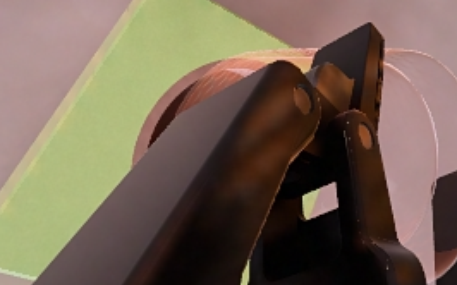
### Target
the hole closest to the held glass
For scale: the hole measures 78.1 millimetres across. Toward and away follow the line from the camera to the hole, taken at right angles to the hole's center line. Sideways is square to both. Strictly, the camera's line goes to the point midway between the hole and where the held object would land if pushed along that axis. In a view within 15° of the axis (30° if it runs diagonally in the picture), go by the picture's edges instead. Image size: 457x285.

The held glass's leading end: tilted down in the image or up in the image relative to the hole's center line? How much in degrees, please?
6 degrees down
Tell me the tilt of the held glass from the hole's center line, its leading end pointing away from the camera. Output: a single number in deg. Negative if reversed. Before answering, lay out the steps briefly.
If it were straight, the held glass would be seen about 25° from end-on
It's seen about 30° from end-on
Its tail end leans 30 - 25 = 5° farther from the camera, so its leading end points closer to the camera
Answer: -5
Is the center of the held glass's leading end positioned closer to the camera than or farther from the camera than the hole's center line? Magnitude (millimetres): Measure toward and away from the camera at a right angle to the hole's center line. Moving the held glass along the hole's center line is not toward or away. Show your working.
Leading end at (257, 143), hole at (232, 151)
Gap along the axis ≈ 35.5 mm
Pushed straight in, it lands at (228, 134)
Its miss has a component of 9.9 px closer to the camera
Scale that way ≈ 1.91 px/mm
Offset = 9.9 / 1.91 = 5.2 mm
Answer: 5.2 mm closer
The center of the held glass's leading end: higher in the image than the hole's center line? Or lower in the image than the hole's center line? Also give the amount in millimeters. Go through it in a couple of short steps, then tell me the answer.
Leading end at (257, 143), hole at (232, 151)
Gap along the axis ≈ 35.5 mm
Pushed straight in, it lands at (228, 134)
Its miss has a component of 14.4 px up in the image
Scale that way ≈ 2.3 px/mm
Offset = 14.4 / 2.3 = 6.3 mm
Answer: 6.3 mm higher
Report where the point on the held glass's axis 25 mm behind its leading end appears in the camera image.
(289, 147)
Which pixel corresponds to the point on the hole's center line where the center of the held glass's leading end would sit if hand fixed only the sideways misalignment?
(261, 163)
